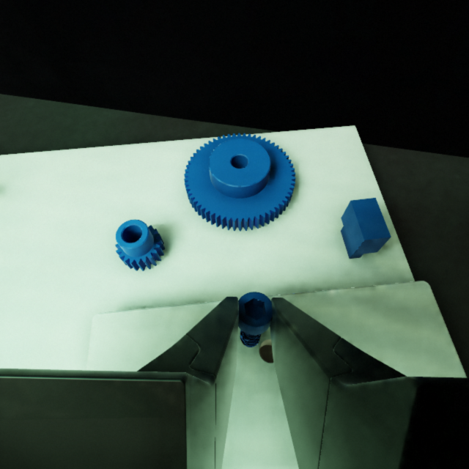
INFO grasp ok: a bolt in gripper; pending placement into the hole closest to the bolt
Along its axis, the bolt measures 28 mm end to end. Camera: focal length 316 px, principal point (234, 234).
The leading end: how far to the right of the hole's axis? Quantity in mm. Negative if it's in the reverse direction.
-8
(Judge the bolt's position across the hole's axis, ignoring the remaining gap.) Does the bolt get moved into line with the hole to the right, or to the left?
right
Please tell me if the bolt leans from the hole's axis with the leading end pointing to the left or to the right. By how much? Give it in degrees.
left, 2 degrees
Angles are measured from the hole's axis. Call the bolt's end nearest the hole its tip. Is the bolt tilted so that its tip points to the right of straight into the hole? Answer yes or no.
no
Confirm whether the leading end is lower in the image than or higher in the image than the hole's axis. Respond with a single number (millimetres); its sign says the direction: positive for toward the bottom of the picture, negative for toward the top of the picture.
-5
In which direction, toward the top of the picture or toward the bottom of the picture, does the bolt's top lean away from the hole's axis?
up
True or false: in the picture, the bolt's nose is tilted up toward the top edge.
False
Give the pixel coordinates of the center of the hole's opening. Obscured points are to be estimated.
(270, 350)
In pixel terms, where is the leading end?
(249, 337)
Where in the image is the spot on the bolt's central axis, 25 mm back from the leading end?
(254, 312)
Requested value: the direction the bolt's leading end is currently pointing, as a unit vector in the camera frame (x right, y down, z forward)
[-0.02, 0.60, 0.80]
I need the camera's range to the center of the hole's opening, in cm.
13.9 cm
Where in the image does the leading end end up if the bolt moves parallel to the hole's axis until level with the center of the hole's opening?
(249, 339)
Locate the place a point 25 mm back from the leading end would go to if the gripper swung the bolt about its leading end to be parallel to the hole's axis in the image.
(251, 323)
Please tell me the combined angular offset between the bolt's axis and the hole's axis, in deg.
9 degrees
